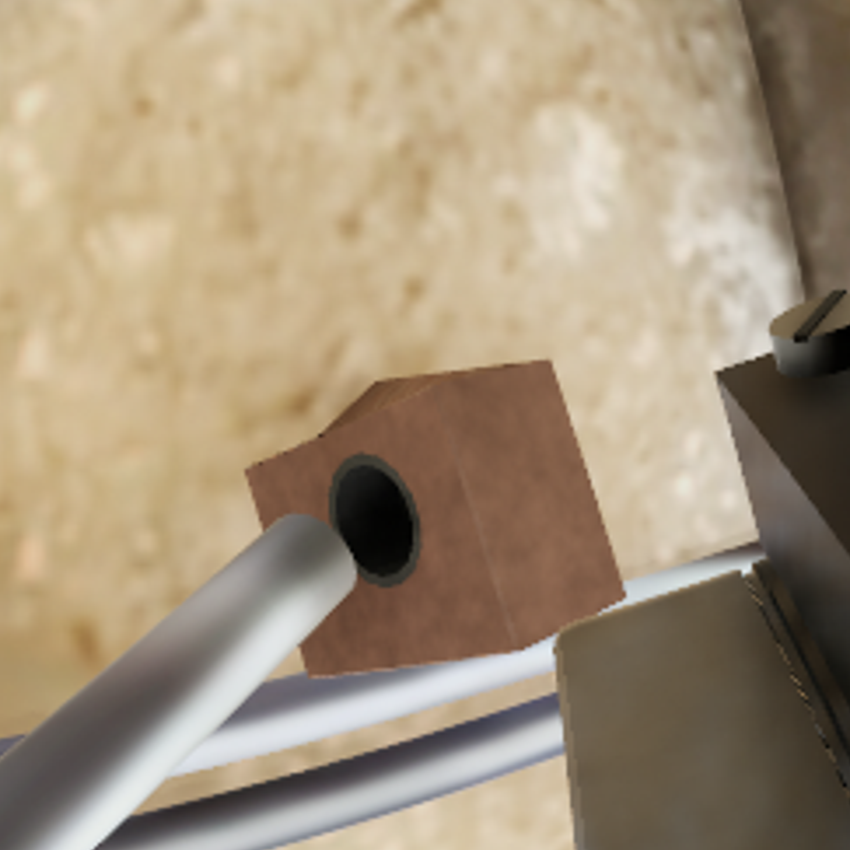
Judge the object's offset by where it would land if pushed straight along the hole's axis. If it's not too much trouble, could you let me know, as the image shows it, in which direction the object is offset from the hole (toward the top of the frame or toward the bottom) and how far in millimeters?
Toward the bottom of the frame, 1.9 mm

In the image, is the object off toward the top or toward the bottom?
Bottom

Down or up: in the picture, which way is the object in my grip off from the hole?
down

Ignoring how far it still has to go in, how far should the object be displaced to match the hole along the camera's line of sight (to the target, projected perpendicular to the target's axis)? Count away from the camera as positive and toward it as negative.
+1.0 mm

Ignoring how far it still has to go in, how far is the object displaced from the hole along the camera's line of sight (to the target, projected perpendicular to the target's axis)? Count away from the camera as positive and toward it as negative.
-1.0 mm

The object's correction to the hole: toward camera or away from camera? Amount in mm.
Away from camera, 1.0 mm.

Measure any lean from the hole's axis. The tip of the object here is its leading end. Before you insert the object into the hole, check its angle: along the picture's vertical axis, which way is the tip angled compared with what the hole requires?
Up

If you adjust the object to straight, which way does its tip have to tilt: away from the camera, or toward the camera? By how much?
Toward the camera, 9 degrees
